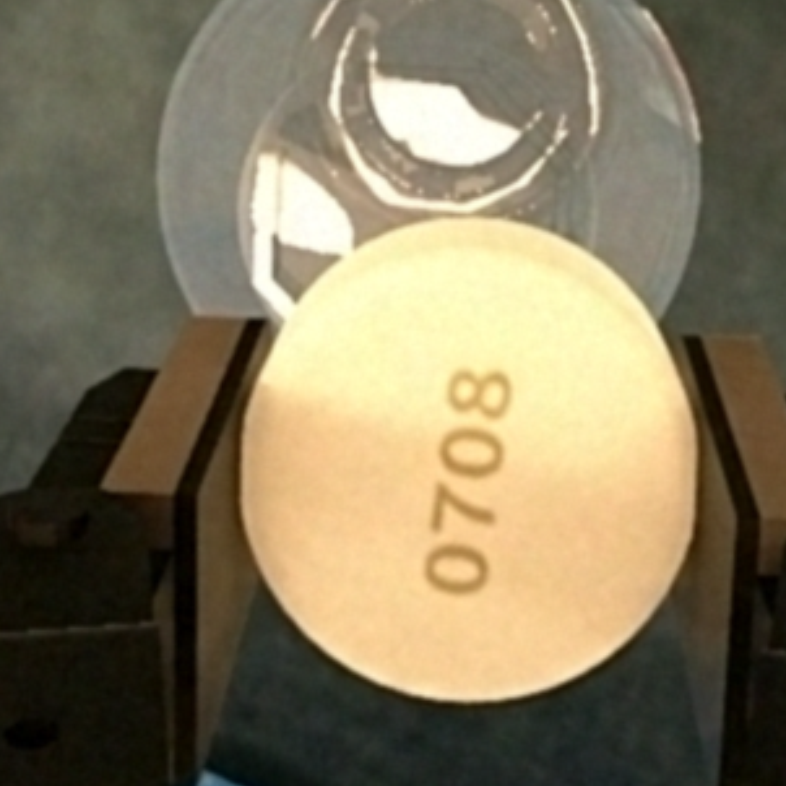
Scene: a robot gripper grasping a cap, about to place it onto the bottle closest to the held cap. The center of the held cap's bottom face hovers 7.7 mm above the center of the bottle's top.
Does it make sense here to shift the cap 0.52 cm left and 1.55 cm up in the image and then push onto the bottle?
Yes. It's already straight, so go ahead.

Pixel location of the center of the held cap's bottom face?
(469, 420)

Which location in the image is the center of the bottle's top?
(413, 227)

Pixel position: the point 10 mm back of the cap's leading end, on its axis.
(468, 456)

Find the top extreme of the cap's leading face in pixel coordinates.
(470, 214)

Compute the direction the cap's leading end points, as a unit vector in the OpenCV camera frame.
[0.03, -0.07, 1.00]

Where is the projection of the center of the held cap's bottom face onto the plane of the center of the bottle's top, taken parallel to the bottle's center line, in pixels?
(471, 397)

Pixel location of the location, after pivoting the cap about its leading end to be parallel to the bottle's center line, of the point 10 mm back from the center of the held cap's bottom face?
(468, 453)
